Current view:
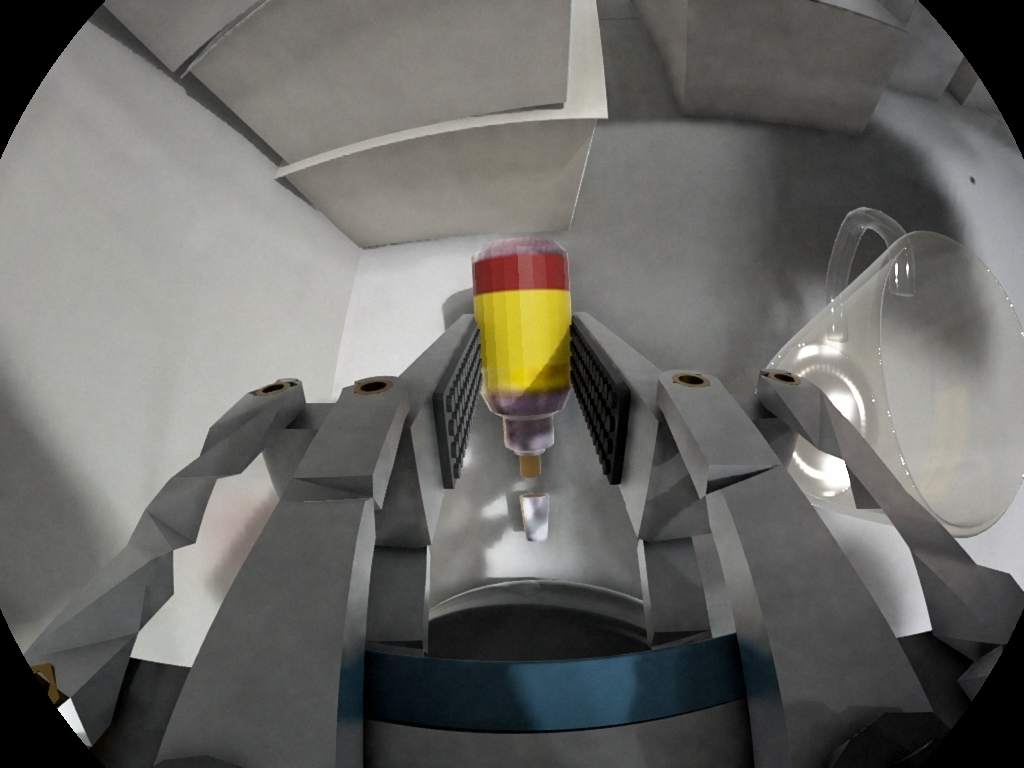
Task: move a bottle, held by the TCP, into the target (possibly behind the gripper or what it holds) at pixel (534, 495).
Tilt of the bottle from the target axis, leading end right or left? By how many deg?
Left, 1°
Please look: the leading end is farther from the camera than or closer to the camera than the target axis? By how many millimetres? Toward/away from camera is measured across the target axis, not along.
Unclear from this view: somewhere between 5.0 mm closer and 5.0 mm farther. I'd look again from closer, or from another side.
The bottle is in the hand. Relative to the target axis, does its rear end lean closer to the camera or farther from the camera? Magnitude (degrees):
Closer, 16°
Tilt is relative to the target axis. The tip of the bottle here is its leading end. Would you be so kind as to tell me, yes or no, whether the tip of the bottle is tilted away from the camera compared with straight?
Yes
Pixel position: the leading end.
(530, 473)
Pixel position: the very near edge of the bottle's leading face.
(530, 477)
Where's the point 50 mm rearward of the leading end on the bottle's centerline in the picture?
(523, 334)
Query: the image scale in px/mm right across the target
2.8
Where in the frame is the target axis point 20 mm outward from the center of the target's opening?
(531, 440)
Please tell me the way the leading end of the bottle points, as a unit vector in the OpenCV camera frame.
[0.05, 0.99, 0.15]
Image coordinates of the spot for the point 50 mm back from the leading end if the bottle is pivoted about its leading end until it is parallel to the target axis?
(522, 339)
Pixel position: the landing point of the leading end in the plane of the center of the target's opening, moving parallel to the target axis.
(531, 494)
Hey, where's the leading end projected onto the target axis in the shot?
(533, 474)
